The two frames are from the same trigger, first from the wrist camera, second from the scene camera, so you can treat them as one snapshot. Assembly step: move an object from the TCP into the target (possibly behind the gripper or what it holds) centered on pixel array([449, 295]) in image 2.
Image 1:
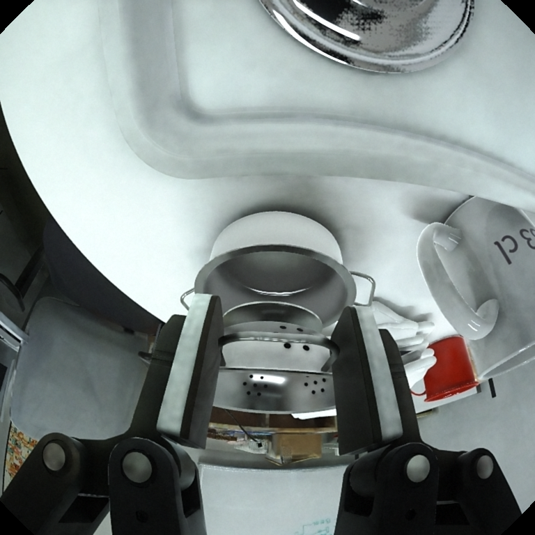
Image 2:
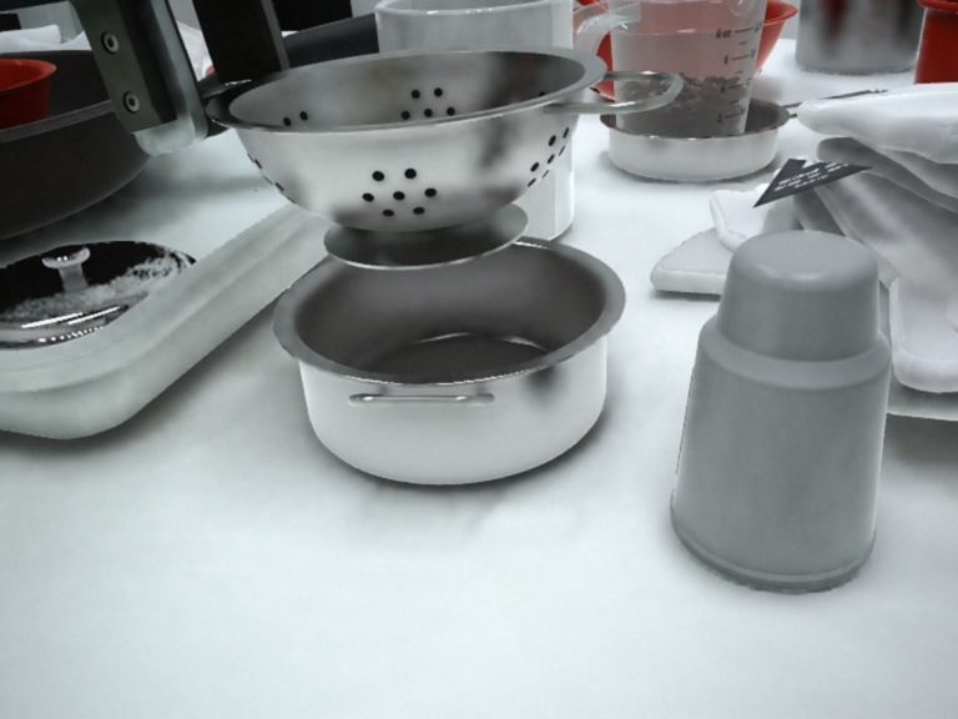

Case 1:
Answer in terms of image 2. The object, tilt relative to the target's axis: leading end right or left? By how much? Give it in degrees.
Right, 1°
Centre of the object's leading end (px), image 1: [271, 329]
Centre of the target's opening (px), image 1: [274, 303]
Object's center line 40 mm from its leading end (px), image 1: [267, 400]
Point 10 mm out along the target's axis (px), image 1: [274, 317]
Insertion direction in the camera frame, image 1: [0.05, -0.76, 0.64]
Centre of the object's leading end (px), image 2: [426, 230]
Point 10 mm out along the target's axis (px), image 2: [446, 263]
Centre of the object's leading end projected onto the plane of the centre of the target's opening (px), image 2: [432, 295]
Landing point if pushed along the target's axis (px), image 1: [272, 299]
